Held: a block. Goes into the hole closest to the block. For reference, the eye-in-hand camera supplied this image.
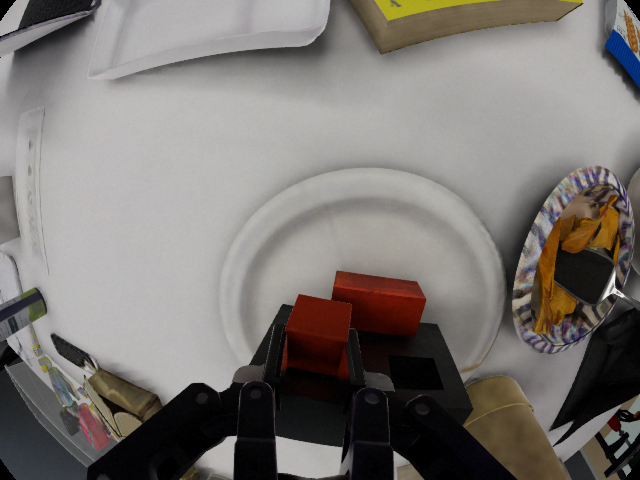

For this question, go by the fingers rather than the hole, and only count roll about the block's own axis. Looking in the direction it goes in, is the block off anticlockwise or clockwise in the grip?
clockwise

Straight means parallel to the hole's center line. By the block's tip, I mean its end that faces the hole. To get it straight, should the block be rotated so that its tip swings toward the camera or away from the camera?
Toward the camera

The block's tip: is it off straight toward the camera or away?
Away, by 11°.

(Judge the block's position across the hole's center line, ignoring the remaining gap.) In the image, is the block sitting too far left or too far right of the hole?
Right

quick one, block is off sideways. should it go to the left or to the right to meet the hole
to the left

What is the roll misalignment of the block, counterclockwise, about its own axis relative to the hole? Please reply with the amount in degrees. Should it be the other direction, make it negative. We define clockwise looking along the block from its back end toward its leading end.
-1

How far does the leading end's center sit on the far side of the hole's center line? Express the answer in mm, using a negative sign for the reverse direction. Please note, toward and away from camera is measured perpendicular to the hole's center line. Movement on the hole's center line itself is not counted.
2
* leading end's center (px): (315, 352)
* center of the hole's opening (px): (311, 360)
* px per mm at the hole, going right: 1.8
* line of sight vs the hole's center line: 49°
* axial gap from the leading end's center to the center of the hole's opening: 5 mm
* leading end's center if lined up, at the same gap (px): (311, 353)
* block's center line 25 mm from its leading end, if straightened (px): (320, 314)
